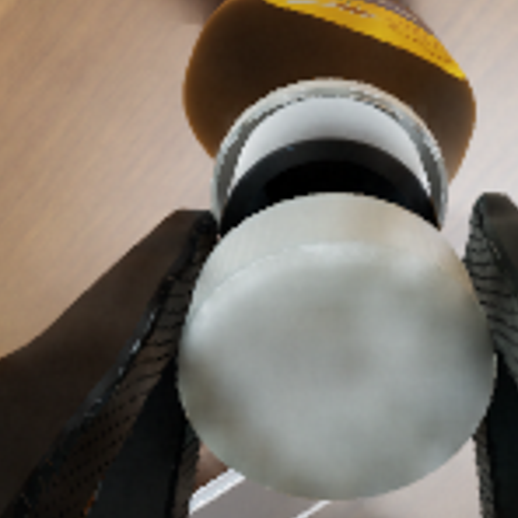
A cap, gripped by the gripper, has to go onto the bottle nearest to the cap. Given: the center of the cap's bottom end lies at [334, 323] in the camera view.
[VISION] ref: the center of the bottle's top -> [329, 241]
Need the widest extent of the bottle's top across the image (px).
221
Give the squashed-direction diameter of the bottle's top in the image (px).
193
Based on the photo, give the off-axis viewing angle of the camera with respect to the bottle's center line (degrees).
25
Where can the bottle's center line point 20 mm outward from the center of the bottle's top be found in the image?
[328, 330]
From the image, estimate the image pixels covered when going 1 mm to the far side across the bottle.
7.9
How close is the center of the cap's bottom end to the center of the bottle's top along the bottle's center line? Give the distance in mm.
6.5 mm
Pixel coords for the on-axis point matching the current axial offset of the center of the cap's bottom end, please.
[329, 266]
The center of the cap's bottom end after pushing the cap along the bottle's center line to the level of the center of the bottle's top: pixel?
[333, 295]
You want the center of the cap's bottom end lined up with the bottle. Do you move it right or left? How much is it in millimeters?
0.5 mm left
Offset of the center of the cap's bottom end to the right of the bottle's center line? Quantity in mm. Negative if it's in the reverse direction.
0.5
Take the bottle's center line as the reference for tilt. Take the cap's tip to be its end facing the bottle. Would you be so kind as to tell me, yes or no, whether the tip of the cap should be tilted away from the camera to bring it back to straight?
No
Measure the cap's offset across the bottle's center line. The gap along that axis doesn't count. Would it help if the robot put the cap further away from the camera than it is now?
No
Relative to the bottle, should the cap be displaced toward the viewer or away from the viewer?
Toward the viewer
